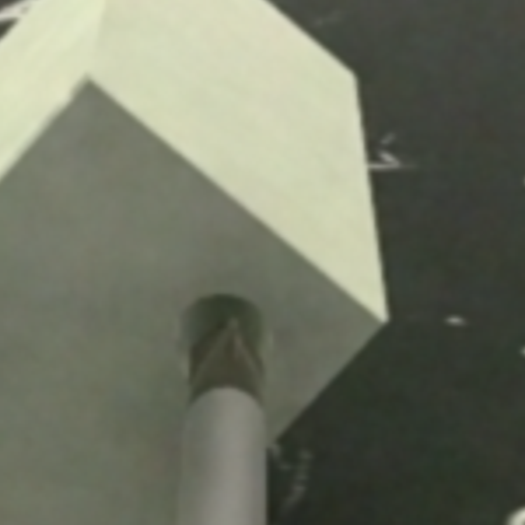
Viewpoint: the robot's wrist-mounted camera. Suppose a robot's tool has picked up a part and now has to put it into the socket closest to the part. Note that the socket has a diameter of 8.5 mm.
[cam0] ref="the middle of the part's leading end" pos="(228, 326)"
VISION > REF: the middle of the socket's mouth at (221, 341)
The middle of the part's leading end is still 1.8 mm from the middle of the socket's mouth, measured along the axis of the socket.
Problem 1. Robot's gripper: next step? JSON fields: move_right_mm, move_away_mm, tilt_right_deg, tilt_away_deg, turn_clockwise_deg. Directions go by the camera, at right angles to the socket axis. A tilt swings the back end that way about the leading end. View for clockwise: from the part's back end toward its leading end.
{"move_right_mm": -0.5, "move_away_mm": 2.3, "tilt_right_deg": 0, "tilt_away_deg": 1, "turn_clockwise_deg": 0}
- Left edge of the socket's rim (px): (170, 340)
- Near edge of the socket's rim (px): (223, 293)
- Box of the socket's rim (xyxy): [171, 294, 272, 389]
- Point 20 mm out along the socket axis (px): (216, 473)
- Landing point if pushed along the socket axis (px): (228, 315)
